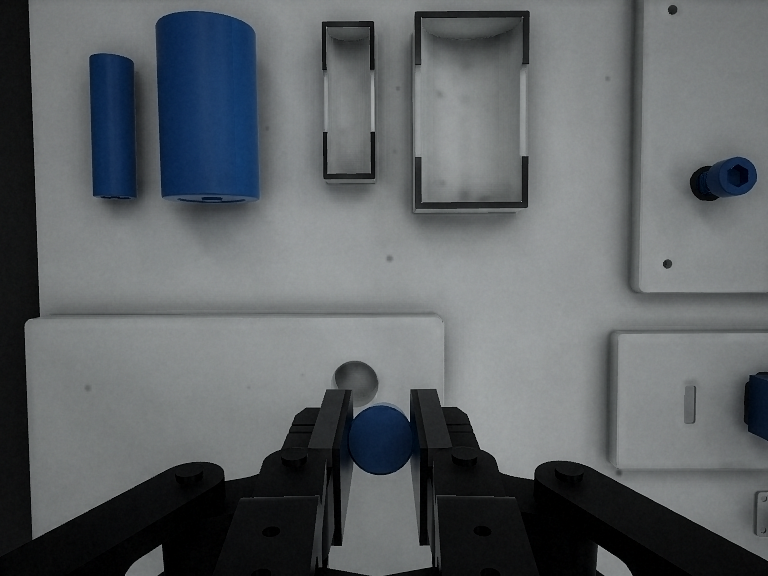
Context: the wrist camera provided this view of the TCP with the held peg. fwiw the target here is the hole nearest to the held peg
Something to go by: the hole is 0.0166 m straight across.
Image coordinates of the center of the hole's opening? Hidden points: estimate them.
(354, 384)
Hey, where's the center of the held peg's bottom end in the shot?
(383, 427)
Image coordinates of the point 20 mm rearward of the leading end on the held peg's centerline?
(382, 431)
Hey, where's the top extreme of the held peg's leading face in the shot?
(383, 402)
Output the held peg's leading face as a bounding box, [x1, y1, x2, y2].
[358, 402, 408, 453]
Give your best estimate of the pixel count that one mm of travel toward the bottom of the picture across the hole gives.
2.8
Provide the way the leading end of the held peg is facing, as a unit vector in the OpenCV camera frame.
[0.01, 0.18, 0.98]
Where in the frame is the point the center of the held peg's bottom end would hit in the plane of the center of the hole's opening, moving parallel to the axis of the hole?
(384, 407)
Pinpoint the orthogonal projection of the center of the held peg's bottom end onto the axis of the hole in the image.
(350, 401)
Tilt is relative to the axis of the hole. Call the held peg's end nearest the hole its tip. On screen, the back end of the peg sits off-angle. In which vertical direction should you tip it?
Down
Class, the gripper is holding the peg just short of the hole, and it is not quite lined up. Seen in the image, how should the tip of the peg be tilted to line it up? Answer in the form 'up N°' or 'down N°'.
up 13°
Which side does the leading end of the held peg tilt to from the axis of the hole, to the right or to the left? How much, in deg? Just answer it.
0°
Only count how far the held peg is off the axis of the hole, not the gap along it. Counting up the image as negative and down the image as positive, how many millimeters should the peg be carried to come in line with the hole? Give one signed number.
-8.6 mm
